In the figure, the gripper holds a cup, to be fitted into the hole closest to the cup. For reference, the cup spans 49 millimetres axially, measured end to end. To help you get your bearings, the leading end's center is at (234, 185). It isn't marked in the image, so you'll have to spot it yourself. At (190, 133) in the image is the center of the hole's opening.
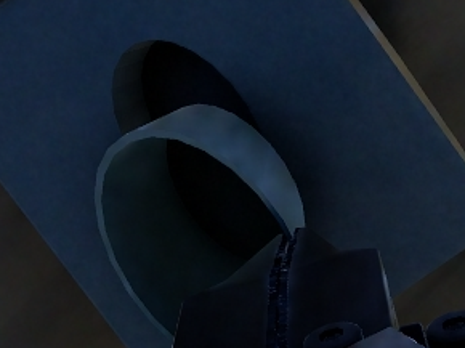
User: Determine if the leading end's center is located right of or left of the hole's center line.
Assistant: Right

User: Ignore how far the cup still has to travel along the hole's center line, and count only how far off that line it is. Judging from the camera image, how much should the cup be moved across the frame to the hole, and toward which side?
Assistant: 10 mm toward the left

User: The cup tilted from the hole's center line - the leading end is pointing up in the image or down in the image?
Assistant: Up

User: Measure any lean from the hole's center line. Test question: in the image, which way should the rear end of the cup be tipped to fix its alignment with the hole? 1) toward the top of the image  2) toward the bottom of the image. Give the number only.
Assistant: 1

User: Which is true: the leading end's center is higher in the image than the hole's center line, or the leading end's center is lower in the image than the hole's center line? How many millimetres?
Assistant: Lower, 9 mm

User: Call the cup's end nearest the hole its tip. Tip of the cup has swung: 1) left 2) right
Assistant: 1

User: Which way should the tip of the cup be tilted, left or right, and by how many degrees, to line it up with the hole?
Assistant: Right, 2 degrees

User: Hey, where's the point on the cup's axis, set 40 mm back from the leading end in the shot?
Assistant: (210, 244)

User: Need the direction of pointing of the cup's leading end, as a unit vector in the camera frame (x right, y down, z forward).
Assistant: [0.02, -0.20, 0.98]

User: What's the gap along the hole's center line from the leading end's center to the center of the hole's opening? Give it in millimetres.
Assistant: Unclear from nearly end-on: roughly 0 to 20 mm. A side view would help.

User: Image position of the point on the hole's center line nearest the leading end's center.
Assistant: (183, 139)

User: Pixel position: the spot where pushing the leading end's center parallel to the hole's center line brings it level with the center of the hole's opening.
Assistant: (240, 177)

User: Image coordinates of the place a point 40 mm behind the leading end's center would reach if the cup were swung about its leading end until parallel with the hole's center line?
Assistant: (203, 230)

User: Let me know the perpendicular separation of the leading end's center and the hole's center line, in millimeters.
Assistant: 13 mm
